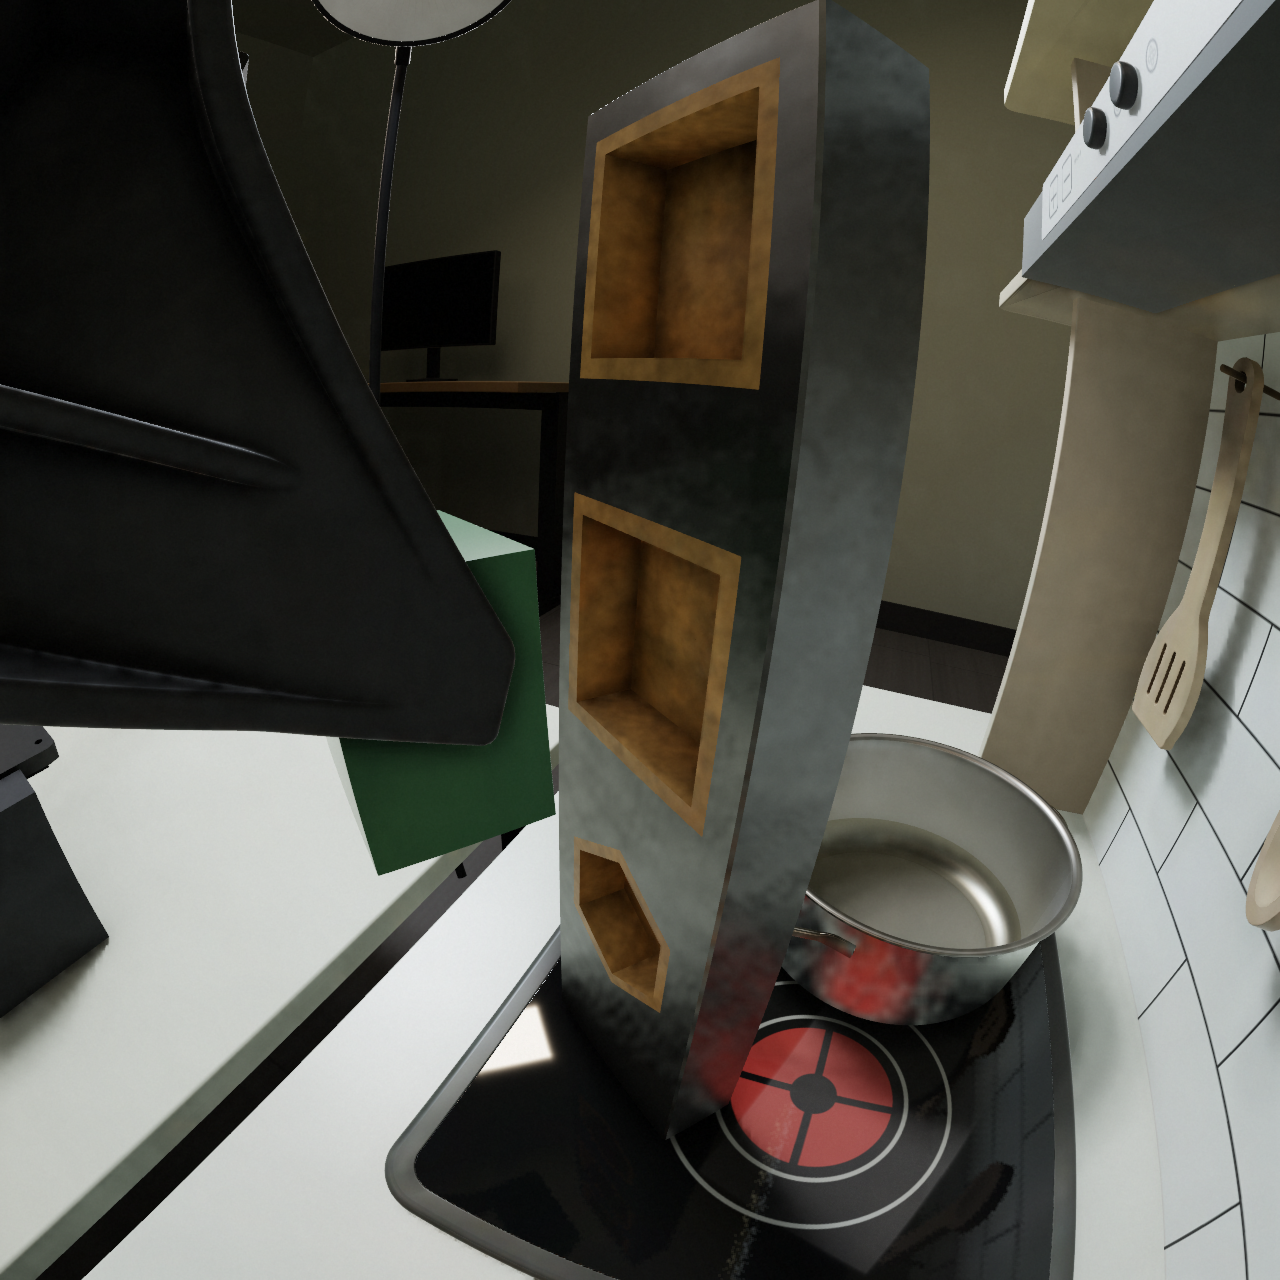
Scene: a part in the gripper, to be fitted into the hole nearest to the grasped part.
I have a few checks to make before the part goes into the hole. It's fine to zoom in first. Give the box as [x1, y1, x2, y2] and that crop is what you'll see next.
[260, 280, 840, 860]
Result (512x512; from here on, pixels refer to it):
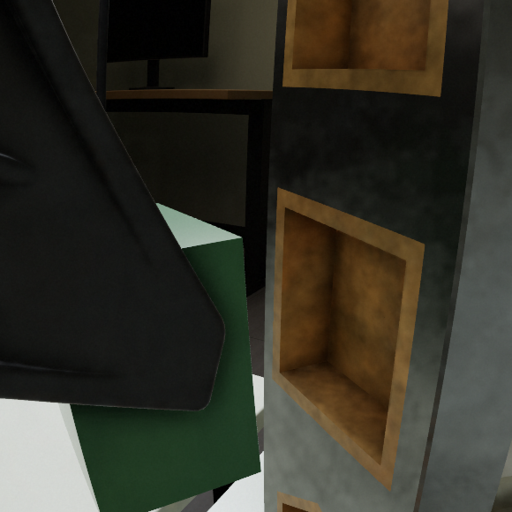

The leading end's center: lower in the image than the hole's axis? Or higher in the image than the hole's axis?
higher

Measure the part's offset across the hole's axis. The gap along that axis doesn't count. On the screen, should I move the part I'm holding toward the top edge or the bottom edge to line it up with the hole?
bottom

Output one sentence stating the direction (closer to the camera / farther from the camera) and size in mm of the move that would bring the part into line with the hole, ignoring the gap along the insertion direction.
Move it 1.3 mm farther from the camera.

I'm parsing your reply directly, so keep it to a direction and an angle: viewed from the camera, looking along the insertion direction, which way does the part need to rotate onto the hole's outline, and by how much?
clockwise 4°

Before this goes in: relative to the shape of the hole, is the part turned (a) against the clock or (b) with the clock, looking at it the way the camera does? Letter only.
a

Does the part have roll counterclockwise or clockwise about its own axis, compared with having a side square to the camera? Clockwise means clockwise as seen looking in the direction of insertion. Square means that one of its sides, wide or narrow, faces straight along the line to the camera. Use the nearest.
clockwise

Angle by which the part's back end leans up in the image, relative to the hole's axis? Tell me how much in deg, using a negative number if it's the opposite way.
-3

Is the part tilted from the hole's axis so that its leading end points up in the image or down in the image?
up
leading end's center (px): (202, 325)
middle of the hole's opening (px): (329, 328)
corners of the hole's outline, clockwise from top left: (284, 207), (406, 260), (380, 465), (279, 372)
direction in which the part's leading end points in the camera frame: [0.82, -0.22, 0.52]
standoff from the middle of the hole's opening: 25.2 mm
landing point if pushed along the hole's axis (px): (328, 303)
